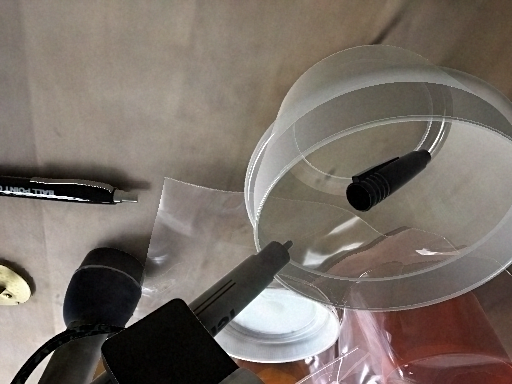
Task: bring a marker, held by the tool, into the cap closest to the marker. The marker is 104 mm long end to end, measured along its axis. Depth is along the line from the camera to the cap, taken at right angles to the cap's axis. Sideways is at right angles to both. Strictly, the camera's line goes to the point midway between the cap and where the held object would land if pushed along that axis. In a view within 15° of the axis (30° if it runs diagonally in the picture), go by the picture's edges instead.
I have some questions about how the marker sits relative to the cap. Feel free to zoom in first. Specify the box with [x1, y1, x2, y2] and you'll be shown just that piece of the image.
[230, 120, 430, 320]
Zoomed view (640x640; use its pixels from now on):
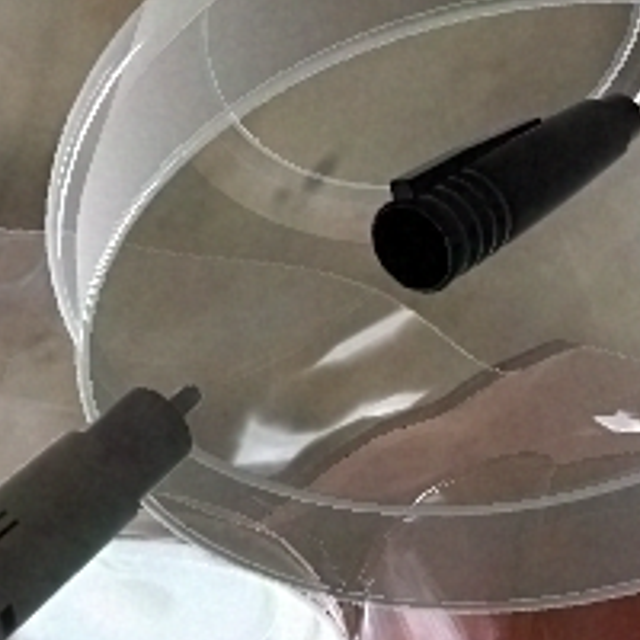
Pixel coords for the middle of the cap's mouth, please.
(410, 248)
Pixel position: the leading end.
(197, 390)
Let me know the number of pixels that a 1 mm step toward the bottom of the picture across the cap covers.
8.3
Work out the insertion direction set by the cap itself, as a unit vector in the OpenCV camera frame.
[0.75, -0.37, 0.55]
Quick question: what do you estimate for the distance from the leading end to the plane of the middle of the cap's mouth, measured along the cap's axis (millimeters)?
35.7 mm
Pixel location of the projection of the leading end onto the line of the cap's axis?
(208, 374)
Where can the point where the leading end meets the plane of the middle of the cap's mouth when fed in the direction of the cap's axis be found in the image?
(397, 263)
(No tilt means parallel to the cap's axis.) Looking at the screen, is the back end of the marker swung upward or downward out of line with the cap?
downward
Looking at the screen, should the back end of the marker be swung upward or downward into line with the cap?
upward
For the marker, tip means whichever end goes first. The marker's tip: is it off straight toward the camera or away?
Away, by 4°.
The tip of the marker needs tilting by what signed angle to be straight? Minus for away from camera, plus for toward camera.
+4°
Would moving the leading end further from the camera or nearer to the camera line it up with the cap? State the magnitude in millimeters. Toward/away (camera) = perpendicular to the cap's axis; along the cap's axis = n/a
Nearer, 3.2 mm
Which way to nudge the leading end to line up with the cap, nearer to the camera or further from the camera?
Nearer
